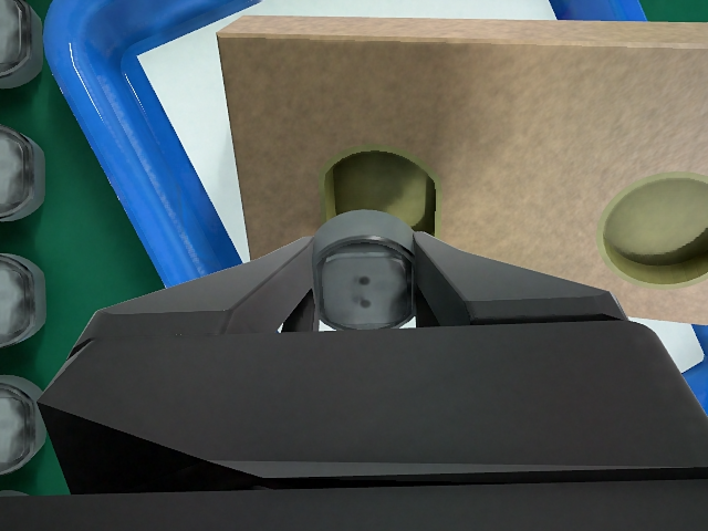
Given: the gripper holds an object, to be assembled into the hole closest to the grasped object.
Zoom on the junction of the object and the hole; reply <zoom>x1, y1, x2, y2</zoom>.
<zoom>260, 100, 490, 330</zoom>
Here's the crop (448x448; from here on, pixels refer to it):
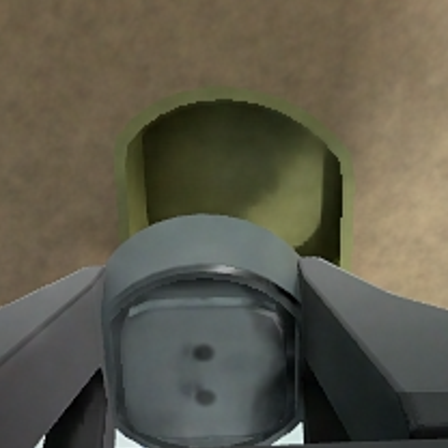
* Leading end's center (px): [204, 308]
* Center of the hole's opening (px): [232, 214]
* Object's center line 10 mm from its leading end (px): [204, 356]
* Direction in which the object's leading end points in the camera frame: [0.02, -0.56, 0.83]
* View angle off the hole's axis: 31 deg
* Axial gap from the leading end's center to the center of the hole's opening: 15.3 mm
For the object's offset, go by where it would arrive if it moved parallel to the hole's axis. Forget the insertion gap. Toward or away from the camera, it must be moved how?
Toward the camera
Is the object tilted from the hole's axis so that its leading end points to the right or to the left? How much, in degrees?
Left, 12 deg
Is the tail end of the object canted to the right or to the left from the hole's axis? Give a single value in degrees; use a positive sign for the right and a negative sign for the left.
+12
